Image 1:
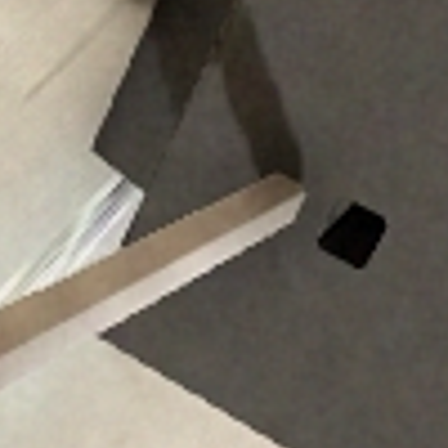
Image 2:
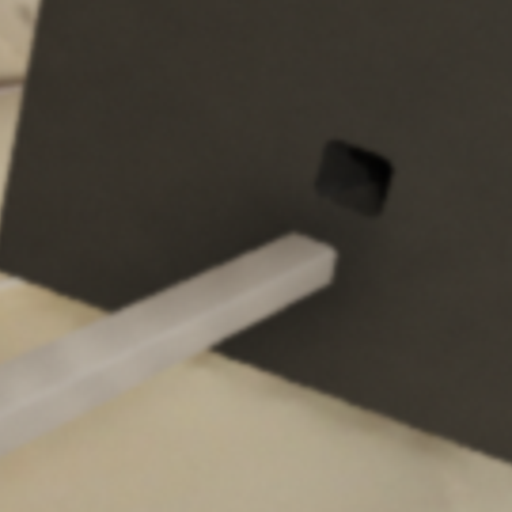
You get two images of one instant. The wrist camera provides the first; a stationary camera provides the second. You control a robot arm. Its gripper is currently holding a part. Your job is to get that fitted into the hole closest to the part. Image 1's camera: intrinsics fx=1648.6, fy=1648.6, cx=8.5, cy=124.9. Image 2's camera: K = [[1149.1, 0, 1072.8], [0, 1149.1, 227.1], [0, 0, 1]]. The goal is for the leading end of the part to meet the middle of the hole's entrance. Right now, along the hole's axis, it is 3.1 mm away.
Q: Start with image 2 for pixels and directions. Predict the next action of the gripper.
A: Swing the part's tail end 4.2° up in the image and 2.7° closer to the camera, pivoting on its leading end. Move the part 7 mm up in the image and 6 mm closer to the camera. Then push it straight in.
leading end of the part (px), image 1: (282, 198)
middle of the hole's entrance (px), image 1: (351, 233)
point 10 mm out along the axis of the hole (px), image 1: (332, 253)
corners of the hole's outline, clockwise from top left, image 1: (339, 193), (390, 221), (363, 272), (312, 244)
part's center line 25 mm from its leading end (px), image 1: (204, 239)
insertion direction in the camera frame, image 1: [0.42, -0.18, 0.89]
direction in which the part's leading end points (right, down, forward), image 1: [0.49, -0.15, 0.86]
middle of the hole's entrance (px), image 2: (353, 178)
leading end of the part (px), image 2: (309, 259)
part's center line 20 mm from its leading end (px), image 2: (160, 332)
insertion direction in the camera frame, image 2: [0.03, -0.23, 0.97]
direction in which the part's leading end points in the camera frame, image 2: [0.05, -0.31, 0.95]
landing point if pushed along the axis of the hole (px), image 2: (328, 252)
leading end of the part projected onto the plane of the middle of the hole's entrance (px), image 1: (288, 192)
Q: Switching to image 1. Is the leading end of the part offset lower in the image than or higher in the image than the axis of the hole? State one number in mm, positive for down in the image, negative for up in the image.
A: -4
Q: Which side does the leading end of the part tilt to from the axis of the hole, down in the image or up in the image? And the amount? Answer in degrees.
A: 1.4° down
